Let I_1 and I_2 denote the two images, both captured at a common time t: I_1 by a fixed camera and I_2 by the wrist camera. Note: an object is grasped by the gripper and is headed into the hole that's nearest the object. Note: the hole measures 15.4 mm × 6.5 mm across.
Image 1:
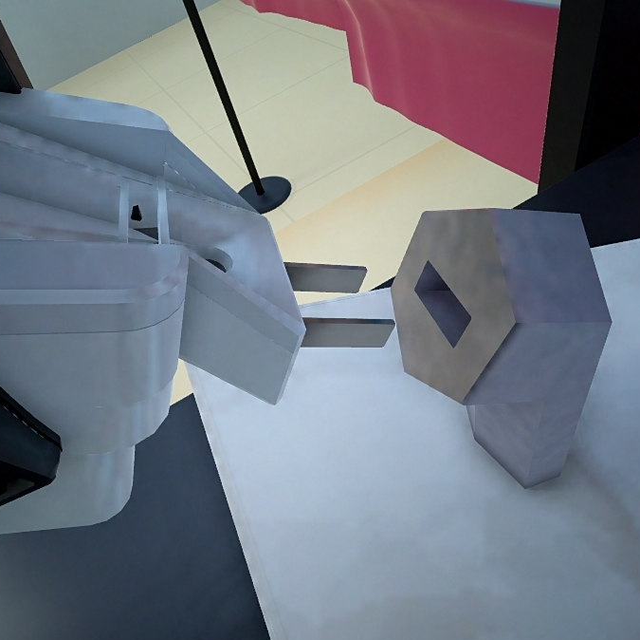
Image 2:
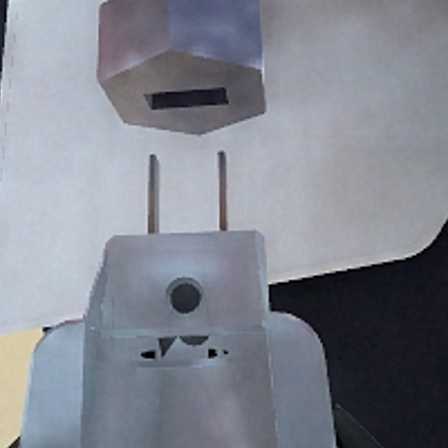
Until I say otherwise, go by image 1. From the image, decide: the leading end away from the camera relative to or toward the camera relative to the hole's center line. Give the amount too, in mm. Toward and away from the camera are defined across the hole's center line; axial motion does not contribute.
0 mm
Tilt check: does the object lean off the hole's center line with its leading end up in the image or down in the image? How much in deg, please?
1° down
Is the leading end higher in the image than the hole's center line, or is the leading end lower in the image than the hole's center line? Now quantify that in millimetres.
1 mm lower
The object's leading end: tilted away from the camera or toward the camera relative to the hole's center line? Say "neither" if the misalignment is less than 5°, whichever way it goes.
neither
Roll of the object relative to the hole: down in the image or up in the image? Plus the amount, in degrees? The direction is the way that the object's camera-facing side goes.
3° down
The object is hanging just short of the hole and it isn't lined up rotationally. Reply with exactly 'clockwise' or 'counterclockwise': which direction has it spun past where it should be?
clockwise
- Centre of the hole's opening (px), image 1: (440, 302)
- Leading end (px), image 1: (374, 305)
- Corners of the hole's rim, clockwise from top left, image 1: (427, 259), (472, 318), (453, 349), (413, 289)
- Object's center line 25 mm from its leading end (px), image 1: (219, 300)
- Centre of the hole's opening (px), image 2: (186, 99)
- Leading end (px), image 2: (188, 157)
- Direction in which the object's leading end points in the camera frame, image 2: [-0.02, -0.95, 0.30]
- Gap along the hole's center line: 12 mm
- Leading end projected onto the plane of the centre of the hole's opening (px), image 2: (187, 100)
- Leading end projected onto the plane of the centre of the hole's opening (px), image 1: (439, 305)
